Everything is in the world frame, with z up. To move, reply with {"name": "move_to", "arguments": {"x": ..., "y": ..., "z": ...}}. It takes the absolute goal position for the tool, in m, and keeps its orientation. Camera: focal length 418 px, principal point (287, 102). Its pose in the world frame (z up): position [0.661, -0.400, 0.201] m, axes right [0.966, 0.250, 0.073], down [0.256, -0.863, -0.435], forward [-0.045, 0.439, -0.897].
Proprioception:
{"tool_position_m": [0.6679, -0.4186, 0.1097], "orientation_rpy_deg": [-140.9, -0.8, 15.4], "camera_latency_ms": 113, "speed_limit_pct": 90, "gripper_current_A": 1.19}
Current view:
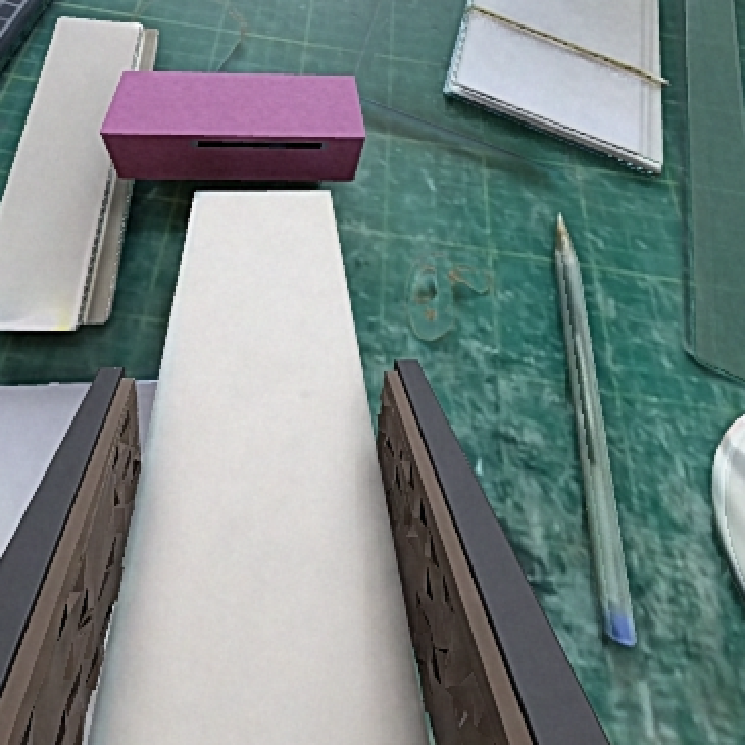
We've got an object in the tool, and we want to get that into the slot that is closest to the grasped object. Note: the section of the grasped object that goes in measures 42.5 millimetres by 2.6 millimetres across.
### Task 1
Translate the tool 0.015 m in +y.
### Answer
{"name": "move_to", "arguments": {"x": 0.6679, "y": -0.4036, "z": 0.1097}}

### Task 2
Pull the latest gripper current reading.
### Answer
1.19 A

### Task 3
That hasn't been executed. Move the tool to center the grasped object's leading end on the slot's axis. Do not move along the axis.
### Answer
{"name": "move_to", "arguments": {"x": 0.6662, "y": -0.4184, "z": 0.1113}}
